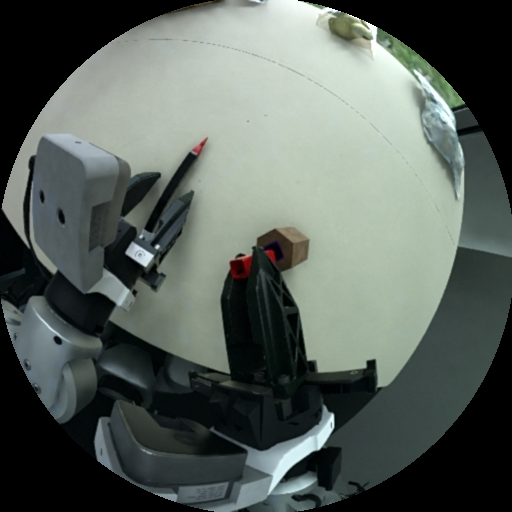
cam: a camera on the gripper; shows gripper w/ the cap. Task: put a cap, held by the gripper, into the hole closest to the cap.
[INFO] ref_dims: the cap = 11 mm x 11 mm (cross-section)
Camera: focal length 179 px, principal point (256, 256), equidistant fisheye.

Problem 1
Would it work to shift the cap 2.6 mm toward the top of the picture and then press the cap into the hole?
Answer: No. Roll the cap 13 degrees anticlockwise, as seen from its tail end. Then make that move, and slide it straight in.
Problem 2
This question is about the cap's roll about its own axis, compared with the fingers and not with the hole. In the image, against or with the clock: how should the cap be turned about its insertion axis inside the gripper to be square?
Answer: against the clock
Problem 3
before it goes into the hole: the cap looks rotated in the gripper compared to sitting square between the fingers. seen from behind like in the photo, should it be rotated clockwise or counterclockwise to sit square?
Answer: counterclockwise
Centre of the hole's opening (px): (273, 252)
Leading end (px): (269, 257)
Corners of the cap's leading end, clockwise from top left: (261, 251), (274, 249), (276, 263), (264, 265)
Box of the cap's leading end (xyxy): [261, 249, 276, 265]
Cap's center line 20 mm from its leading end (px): (253, 263)
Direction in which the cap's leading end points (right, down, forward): [0.55, -0.17, 0.81]
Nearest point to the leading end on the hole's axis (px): (268, 253)
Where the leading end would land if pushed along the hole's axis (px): (274, 255)
